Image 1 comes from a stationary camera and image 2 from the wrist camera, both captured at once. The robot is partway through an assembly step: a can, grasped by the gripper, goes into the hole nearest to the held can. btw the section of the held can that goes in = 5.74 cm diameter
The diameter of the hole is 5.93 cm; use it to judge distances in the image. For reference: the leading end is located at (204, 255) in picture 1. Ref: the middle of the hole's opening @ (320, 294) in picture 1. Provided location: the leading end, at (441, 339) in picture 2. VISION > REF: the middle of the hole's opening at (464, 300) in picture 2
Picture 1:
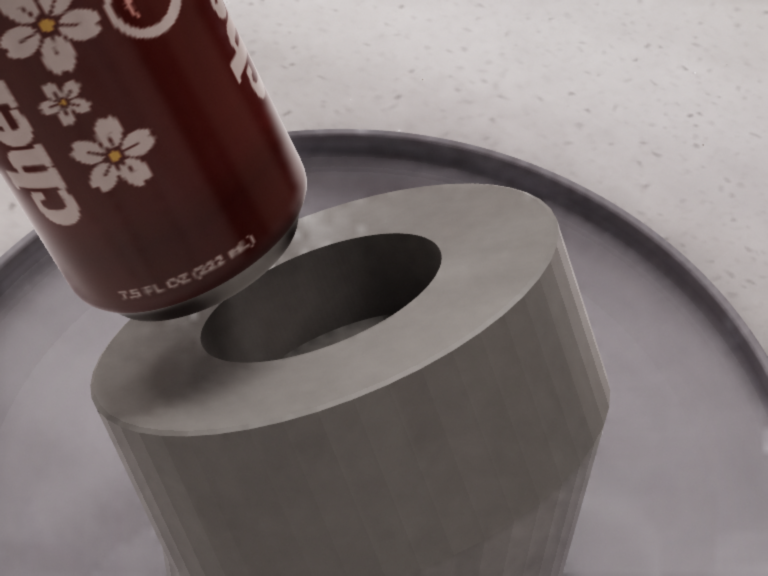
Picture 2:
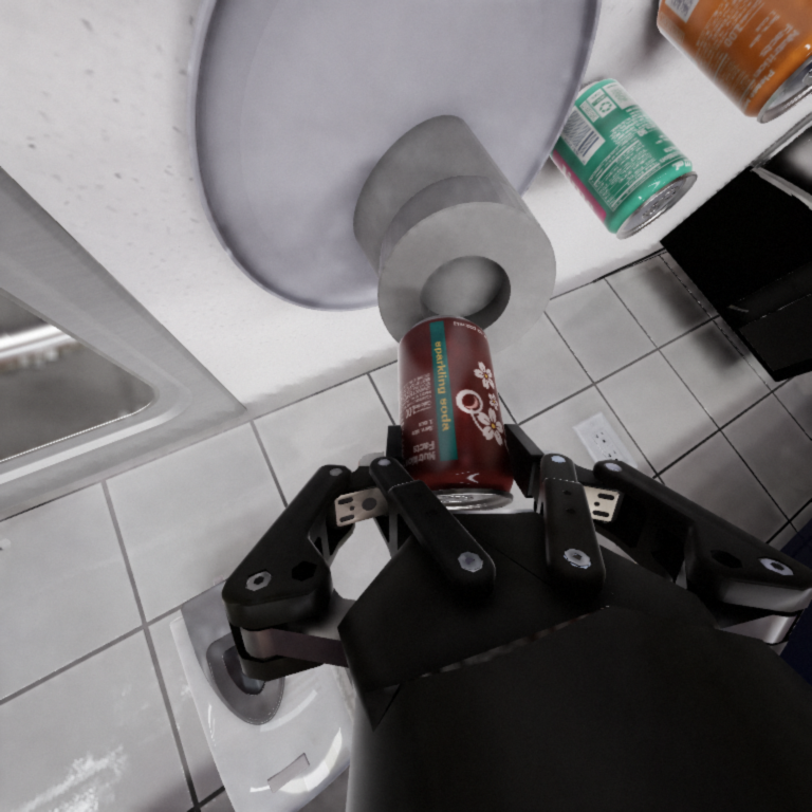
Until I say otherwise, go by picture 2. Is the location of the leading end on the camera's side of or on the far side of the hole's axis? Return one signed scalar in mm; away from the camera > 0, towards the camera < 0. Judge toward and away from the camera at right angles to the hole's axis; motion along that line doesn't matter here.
10
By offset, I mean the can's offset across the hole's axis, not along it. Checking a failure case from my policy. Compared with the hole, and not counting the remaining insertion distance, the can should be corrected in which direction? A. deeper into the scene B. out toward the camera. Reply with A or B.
B
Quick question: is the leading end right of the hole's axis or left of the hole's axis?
Left
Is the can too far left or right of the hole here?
left
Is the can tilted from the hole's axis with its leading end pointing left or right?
Right
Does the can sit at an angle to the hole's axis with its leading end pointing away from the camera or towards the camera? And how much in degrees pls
Towards, 10 degrees
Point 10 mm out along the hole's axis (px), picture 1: (305, 256)
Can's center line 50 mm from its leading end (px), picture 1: (99, 66)
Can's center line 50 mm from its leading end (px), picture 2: (447, 407)
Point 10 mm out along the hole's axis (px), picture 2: (466, 309)
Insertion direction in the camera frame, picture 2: [-0.02, -0.79, 0.62]
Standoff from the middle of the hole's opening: 21 mm
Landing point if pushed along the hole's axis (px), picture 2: (438, 319)
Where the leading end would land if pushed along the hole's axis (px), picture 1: (239, 336)
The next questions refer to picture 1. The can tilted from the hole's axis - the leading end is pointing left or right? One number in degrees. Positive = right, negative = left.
5
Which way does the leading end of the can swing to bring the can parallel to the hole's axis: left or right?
Left
